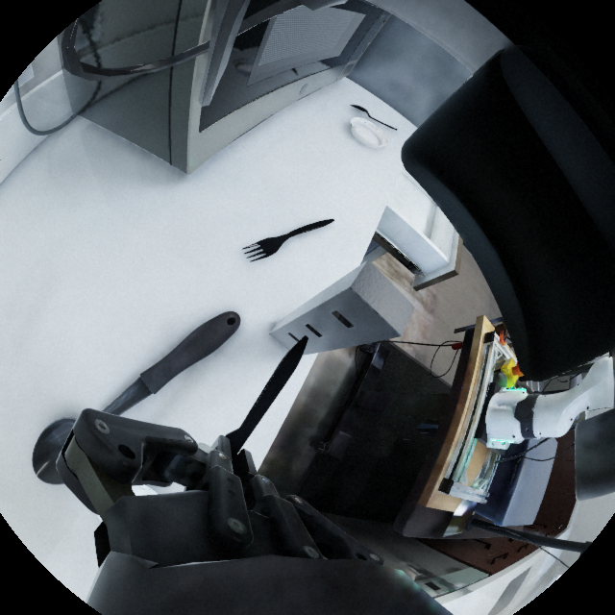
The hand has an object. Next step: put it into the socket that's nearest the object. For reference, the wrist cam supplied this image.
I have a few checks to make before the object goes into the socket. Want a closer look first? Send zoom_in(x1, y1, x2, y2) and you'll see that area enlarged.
zoom_in(260, 290, 360, 390)
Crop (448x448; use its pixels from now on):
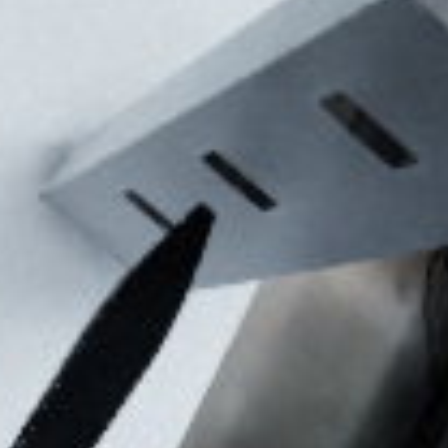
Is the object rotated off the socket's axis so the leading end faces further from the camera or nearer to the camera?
further
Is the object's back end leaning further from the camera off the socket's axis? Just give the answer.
no
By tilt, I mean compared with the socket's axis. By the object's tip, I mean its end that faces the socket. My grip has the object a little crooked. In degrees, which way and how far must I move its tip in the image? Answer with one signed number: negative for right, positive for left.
-3°
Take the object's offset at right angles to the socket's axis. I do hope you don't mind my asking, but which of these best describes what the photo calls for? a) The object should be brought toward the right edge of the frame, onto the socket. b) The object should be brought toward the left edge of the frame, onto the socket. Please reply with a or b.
a
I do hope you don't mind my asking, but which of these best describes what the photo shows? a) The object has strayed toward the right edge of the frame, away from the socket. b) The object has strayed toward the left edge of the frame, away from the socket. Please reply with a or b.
b
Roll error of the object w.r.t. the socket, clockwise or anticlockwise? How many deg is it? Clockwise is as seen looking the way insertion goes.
Can't tell exactly from this view: somewhere between 25° clockwise and 11° anticlockwise. A closer look or another angle would help.
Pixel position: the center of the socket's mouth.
(238, 181)
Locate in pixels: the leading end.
(207, 209)
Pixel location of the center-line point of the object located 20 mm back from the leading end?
(153, 294)
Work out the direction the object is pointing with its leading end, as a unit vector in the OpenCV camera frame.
[0.46, -0.66, 0.59]
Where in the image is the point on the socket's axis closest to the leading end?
(222, 204)
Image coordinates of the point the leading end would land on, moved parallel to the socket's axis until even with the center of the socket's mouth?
(222, 187)
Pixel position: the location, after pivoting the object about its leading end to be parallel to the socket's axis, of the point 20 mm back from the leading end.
(143, 297)
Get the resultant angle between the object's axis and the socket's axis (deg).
12
